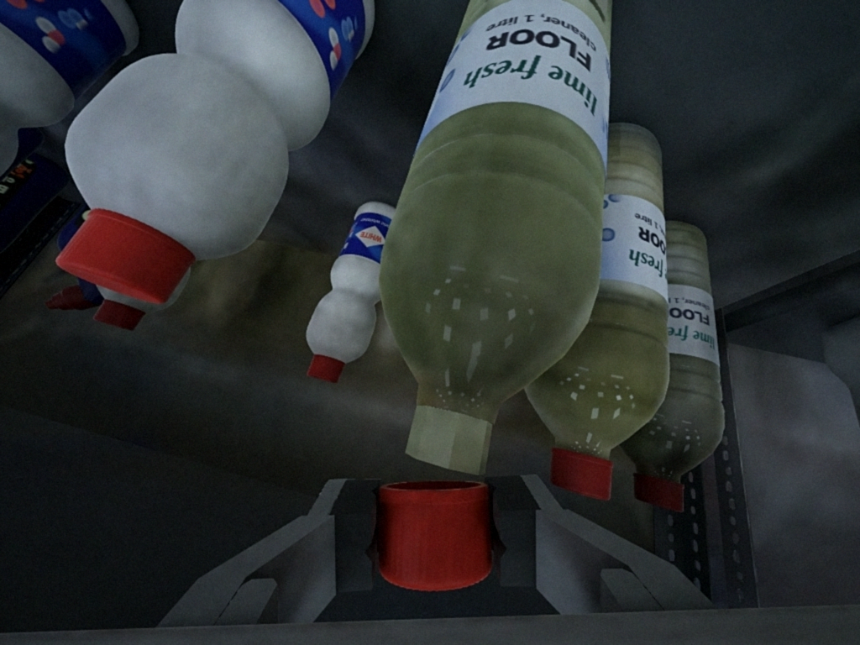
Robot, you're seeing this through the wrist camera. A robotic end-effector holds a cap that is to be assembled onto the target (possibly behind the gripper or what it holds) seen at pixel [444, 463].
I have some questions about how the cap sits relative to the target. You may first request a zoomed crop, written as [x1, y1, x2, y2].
[340, 420, 540, 620]
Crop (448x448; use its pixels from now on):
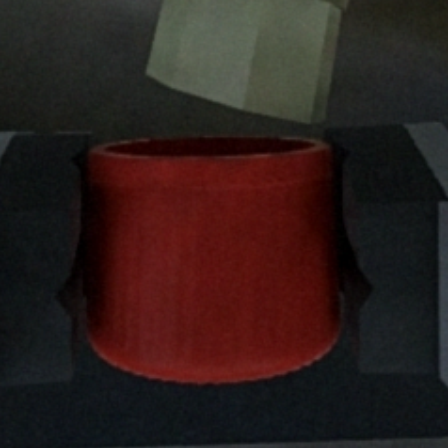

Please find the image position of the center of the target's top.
(233, 96)

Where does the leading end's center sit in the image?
(209, 145)

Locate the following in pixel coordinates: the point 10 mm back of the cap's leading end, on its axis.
(211, 240)

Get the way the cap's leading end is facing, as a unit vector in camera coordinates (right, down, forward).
[-0.02, -0.91, 0.42]

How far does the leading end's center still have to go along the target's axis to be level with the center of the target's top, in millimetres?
5.6 mm

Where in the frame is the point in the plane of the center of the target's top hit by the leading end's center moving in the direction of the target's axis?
(219, 98)

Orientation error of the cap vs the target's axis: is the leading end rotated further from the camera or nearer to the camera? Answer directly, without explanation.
Further

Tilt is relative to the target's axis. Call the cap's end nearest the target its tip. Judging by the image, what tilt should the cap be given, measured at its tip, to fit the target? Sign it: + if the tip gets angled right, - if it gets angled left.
15°

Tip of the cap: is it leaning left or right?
Left.

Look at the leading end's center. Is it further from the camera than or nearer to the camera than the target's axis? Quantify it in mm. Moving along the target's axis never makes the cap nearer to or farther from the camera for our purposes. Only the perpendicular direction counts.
Can't tell exactly from this view: somewhere between 11.0 mm nearer and 1.0 mm further. A closer look or another angle would help.
